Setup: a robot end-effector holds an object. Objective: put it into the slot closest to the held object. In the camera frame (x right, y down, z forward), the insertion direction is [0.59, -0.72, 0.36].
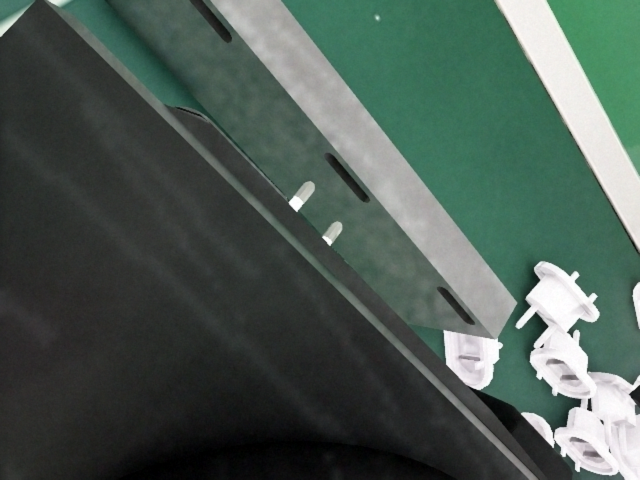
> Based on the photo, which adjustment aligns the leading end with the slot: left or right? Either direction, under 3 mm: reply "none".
none
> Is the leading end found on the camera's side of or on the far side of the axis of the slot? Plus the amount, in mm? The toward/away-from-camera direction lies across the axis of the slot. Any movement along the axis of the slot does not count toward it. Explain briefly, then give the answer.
Leading end at [326, 204], slot at [347, 178]
Gap along the axis ≈ 15.9 mm
Pushed straight in, it lands at [354, 170]
Its miss has a component of 10.3 px towards the camera
Scale that way ≈ 1.48 px/mm
Offset = 10.3 / 1.48 = 7.0 mm
Final answer: camera's side, 7.0 mm
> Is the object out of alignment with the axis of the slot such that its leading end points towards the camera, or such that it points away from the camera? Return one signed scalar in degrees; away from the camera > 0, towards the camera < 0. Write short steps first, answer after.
Leading end at [326, 204]
10 mm back along its center line: [308, 227]
If it were straight, that would be at [307, 226]
The difference has a component of 0.5 px towards the camera
At about 1.18 px/mm, that's 0.5 / 1.18 = 0.4 mm
Its rear end leans asin(0.4 / 10) = 2° that way, so its leading end points away from the camera
Final answer: 2
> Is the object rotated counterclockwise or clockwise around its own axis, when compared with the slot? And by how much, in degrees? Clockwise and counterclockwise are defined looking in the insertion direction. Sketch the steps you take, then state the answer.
Across its leading end, its midline runs from [309, 179] to [341, 227]
Matched to the slot, that would run from [304, 180] to [347, 227]
So it's rolled about 15° clockwise
Final answer: clockwise, 15°
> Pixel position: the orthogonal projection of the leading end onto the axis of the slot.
[319, 210]
